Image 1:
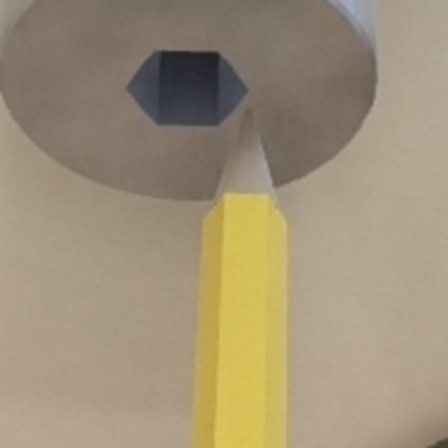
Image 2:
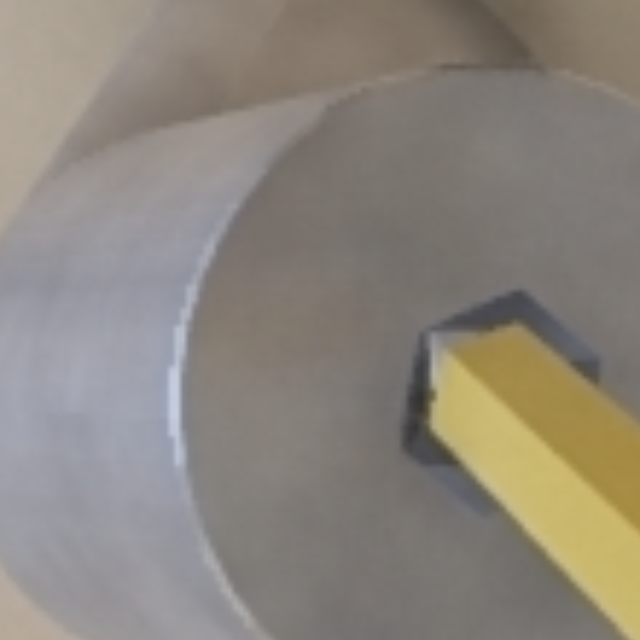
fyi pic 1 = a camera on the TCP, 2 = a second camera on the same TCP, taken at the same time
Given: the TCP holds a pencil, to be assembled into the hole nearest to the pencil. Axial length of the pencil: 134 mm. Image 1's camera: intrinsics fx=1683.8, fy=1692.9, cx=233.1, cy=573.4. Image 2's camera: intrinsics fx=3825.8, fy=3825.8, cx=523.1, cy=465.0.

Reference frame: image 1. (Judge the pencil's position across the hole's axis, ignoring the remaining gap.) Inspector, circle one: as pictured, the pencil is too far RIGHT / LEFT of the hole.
Right
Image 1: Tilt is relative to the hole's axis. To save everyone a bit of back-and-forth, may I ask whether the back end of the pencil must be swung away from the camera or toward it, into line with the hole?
Away
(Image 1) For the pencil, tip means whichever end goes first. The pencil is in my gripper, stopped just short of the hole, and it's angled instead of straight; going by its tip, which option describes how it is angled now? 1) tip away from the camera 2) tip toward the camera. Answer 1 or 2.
1
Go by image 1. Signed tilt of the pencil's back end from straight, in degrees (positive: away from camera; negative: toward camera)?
-14°
